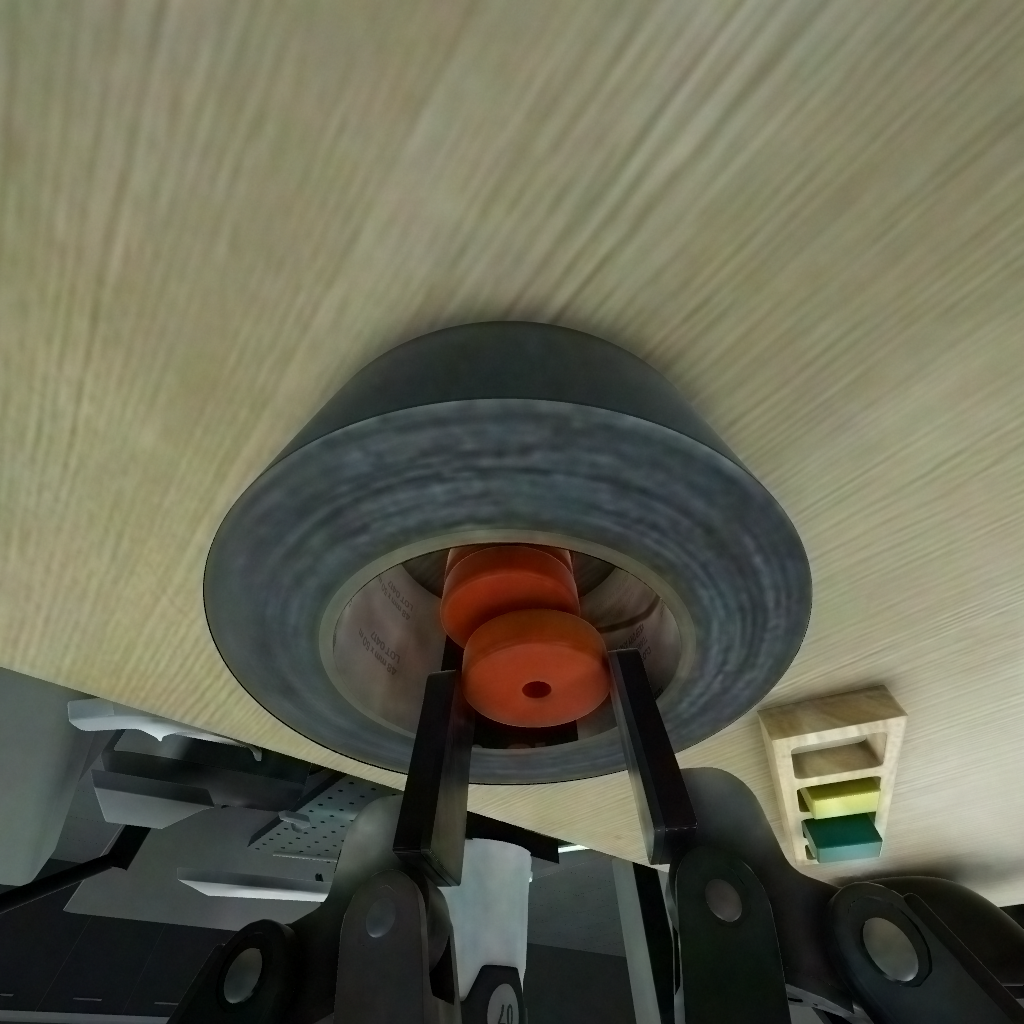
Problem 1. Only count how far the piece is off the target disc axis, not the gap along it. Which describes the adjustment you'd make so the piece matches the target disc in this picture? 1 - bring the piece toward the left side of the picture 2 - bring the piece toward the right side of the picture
1

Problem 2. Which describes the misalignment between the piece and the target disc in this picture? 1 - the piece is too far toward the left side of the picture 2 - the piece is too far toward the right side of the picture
2

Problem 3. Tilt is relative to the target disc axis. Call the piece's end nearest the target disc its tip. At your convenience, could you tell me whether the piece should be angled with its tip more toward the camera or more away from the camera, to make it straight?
Toward

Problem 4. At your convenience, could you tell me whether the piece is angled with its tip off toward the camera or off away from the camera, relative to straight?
Away

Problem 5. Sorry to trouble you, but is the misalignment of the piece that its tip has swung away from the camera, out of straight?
Yes

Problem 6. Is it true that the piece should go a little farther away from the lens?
No
